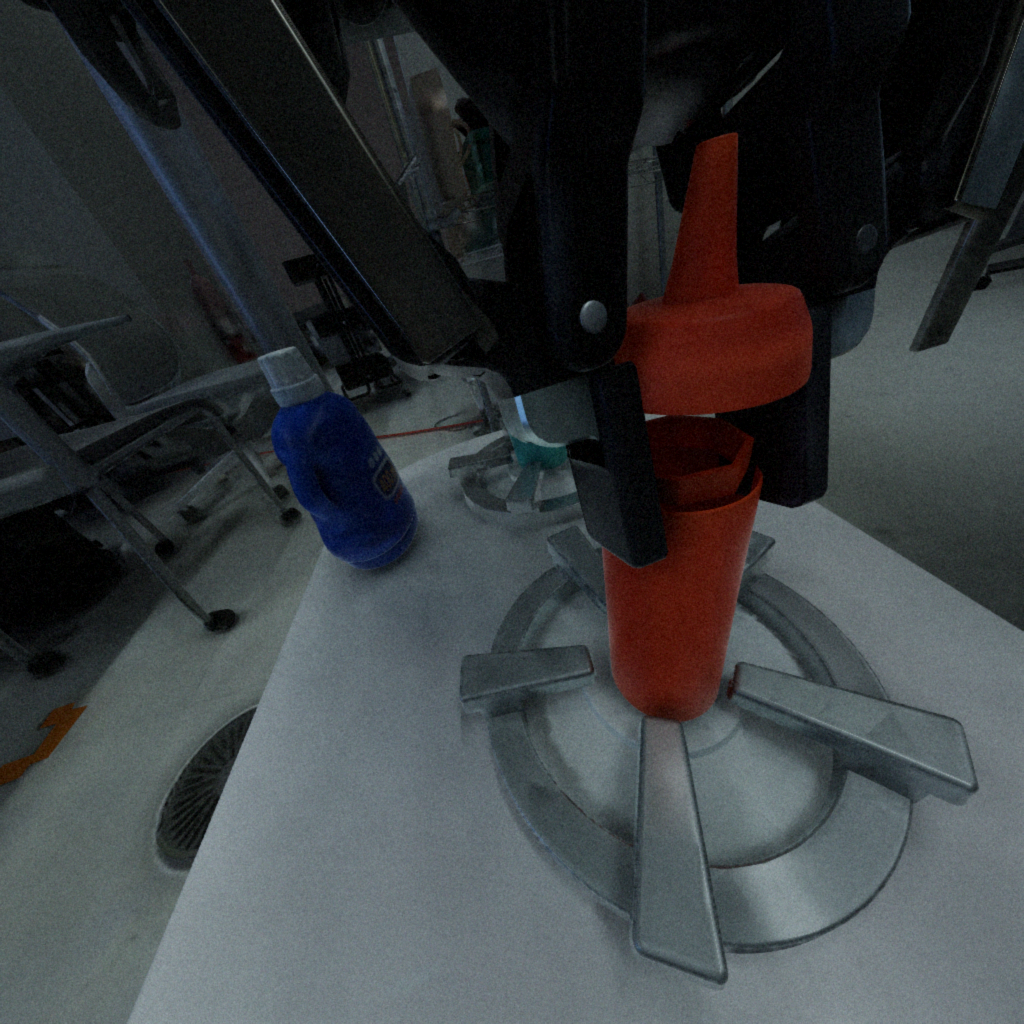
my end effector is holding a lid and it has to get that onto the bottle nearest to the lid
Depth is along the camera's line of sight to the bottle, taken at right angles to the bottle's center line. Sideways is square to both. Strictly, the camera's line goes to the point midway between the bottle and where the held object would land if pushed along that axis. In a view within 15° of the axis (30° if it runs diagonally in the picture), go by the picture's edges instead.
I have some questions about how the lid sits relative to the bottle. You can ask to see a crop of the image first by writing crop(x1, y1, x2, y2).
crop(450, 50, 960, 560)
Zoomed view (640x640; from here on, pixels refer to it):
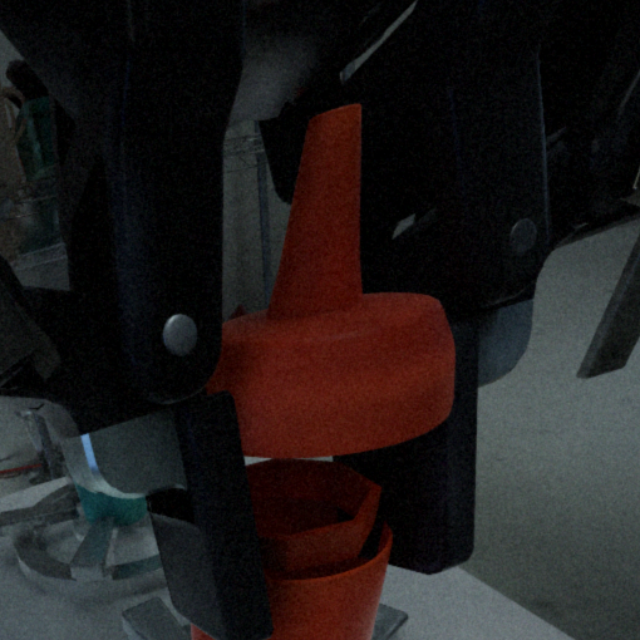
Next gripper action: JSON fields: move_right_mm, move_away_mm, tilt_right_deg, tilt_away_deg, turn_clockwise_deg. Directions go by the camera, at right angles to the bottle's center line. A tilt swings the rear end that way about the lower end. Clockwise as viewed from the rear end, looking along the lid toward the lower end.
{"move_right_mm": -1.9, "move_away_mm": 1.9, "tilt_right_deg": -1, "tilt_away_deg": 0, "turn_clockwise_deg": 0}
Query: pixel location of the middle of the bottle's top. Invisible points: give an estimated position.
(282, 493)
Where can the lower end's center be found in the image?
(301, 413)
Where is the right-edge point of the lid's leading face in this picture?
(448, 402)
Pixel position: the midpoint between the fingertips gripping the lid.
(309, 592)
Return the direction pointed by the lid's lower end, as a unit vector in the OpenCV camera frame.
[0.20, 0.78, 0.59]
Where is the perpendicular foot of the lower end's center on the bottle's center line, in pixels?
(288, 409)
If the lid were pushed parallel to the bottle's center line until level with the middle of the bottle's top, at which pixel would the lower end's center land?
(294, 498)
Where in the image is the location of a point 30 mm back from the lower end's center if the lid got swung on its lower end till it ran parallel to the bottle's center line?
(323, 141)
